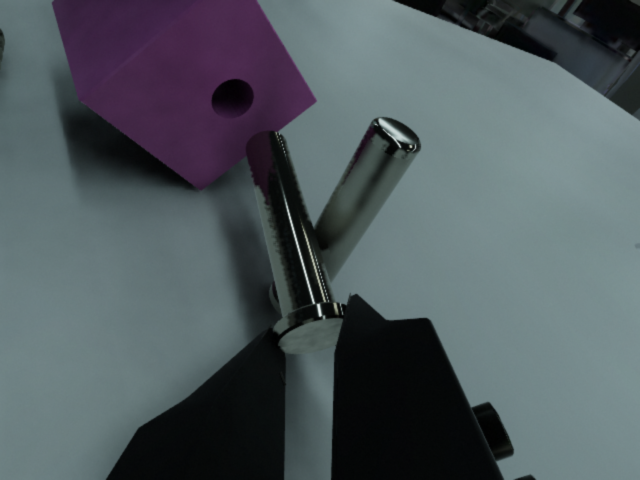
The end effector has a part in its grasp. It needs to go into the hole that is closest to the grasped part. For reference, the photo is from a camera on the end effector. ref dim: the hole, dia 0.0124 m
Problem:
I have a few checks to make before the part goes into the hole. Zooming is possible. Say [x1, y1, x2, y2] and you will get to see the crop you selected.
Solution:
[100, 30, 350, 280]
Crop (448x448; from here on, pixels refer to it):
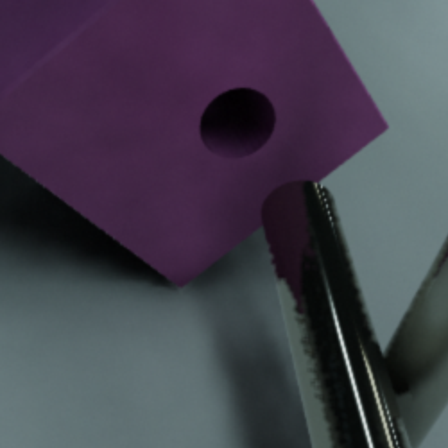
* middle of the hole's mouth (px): x=238, y=124
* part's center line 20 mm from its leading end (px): x=322, y=300

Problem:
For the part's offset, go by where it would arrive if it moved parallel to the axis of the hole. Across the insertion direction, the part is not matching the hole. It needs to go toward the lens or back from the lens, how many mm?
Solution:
Toward the lens, 7.7 mm.

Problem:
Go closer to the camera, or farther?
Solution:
Closer.

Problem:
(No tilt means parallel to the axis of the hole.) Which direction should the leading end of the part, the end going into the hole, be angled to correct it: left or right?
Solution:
left

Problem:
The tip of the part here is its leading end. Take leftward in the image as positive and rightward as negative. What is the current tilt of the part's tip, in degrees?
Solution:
-12°
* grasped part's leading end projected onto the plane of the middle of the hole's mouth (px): x=264, y=154
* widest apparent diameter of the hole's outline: 79 px
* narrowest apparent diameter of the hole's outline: 67 px
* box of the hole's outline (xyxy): [199, 87, 275, 158]
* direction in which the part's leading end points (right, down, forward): [-0.25, -0.79, 0.56]
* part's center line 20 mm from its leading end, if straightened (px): x=351, y=291
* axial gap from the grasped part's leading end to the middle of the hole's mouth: 14.0 mm
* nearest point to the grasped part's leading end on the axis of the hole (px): x=271, y=176
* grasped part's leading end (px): x=297, y=206
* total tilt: 13°
